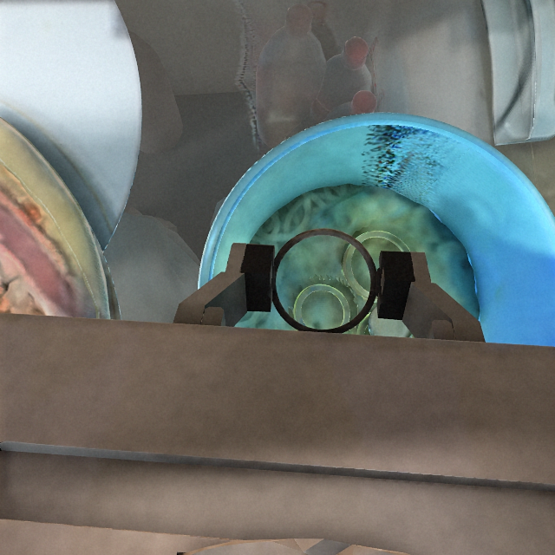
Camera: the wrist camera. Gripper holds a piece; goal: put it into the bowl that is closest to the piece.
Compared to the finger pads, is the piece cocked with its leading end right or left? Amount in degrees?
Can't tell exactly from this view: probably between 25 degrees left and 8 degrees right. I'd look again from closer, or from another side.

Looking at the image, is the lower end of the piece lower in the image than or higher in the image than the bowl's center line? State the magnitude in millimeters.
higher, 1 mm

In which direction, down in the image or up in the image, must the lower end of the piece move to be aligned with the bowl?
down

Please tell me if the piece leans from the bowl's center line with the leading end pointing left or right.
right

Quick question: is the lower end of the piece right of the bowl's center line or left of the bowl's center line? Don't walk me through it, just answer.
left

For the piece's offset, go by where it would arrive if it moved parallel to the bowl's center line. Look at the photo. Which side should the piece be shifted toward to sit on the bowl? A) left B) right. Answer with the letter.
B

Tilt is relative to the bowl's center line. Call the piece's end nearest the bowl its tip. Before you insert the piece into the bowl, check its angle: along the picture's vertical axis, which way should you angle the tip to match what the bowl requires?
Down

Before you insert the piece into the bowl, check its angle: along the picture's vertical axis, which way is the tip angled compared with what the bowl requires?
Up

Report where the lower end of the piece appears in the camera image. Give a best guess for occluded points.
(322, 282)

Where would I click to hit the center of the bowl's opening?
(390, 294)

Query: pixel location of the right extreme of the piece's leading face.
(377, 282)

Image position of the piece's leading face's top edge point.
(322, 228)

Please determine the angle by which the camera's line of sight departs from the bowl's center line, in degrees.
16 degrees

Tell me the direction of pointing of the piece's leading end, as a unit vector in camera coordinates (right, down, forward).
[0.07, -0.04, 1.00]

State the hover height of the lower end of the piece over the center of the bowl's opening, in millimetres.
36 mm

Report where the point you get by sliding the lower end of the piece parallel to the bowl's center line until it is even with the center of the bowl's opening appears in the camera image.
(311, 291)
